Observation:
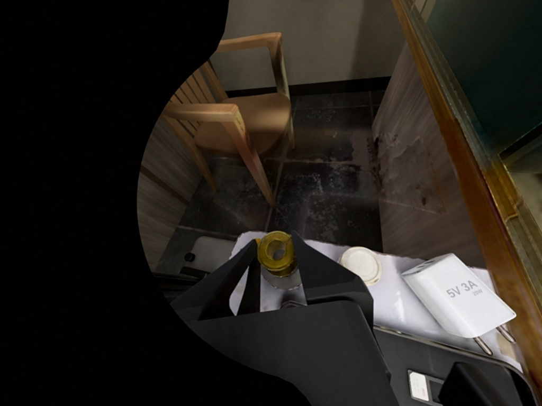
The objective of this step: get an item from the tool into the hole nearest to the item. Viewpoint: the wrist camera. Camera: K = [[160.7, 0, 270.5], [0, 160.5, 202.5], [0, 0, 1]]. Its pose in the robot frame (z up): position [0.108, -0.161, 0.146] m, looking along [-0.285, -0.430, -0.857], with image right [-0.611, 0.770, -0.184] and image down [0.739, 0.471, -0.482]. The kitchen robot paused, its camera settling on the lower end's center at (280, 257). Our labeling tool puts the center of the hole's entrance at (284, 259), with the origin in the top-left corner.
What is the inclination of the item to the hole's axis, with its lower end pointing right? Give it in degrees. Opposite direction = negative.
4
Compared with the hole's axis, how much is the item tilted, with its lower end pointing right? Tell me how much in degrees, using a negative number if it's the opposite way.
4
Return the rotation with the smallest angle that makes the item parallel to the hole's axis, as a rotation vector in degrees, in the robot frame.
[-7, 3, 0]
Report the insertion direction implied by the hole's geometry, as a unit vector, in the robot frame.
[0.00, 0.00, -1.00]
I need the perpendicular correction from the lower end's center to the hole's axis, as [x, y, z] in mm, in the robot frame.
[-2.3, -1.6, 0.0]
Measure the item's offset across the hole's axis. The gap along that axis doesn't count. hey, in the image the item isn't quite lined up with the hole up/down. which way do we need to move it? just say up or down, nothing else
up
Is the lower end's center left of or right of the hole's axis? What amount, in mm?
0 mm
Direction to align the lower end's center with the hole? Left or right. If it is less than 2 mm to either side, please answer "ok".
ok
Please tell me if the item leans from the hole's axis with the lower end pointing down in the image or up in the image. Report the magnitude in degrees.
7° down
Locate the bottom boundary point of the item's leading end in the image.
(280, 277)
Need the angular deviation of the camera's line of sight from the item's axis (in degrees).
21
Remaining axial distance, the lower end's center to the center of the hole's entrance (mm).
Can't tell exactly when looking along the axis: roughly 18 to 36 mm. A side view would help.
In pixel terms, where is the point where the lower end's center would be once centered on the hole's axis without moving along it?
(280, 254)
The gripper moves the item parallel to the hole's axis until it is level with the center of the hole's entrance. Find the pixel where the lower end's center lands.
(284, 262)
